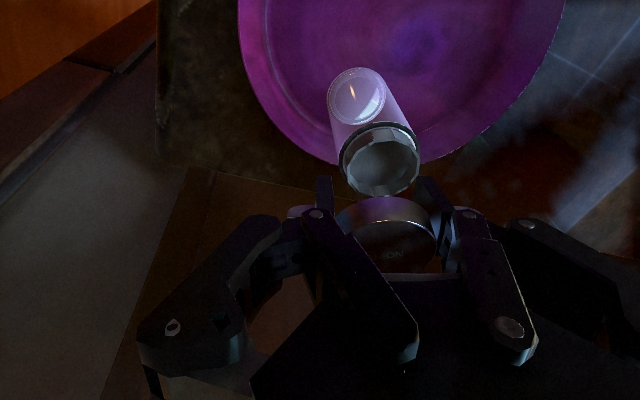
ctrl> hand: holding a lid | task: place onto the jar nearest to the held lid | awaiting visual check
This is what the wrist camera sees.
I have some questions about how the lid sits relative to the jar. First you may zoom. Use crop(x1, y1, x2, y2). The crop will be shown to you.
crop(290, 80, 480, 270)
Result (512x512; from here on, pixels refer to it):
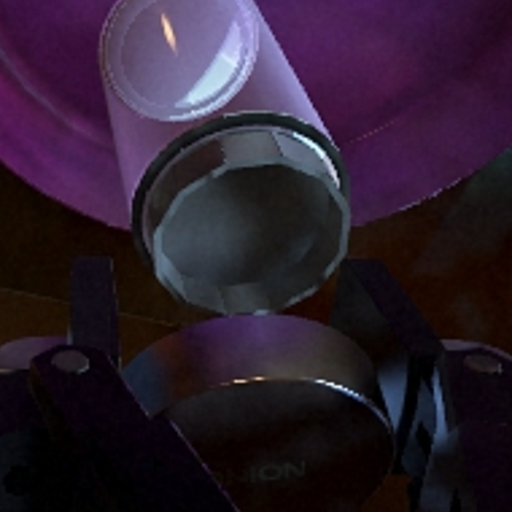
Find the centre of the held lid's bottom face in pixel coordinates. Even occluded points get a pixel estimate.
[239, 408]
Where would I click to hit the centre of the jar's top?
[252, 243]
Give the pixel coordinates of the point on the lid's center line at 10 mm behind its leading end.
[249, 458]
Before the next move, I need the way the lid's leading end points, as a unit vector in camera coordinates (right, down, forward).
[-0.02, -0.71, 0.70]
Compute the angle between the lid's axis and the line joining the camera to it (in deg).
52°
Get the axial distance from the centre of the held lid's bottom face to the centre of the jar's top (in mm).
36 mm
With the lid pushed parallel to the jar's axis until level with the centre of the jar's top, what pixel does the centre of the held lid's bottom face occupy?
[202, 272]
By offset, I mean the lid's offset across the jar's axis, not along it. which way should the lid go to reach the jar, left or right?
right
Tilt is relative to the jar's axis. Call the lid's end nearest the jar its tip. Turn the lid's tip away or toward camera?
away
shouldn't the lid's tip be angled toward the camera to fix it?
no
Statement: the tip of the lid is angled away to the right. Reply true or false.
true
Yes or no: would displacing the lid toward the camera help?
Yes
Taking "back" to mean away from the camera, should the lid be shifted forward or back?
forward
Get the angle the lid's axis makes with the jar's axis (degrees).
6°
